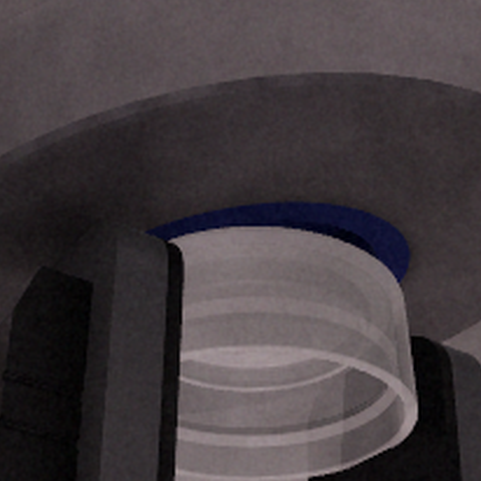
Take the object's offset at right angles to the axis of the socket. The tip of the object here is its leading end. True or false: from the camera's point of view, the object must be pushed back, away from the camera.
True
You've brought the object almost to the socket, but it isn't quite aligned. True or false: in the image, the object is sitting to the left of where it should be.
False
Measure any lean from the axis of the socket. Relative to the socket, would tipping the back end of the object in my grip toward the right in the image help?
Yes
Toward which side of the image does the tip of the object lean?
Right
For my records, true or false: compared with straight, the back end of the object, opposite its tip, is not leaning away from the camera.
True
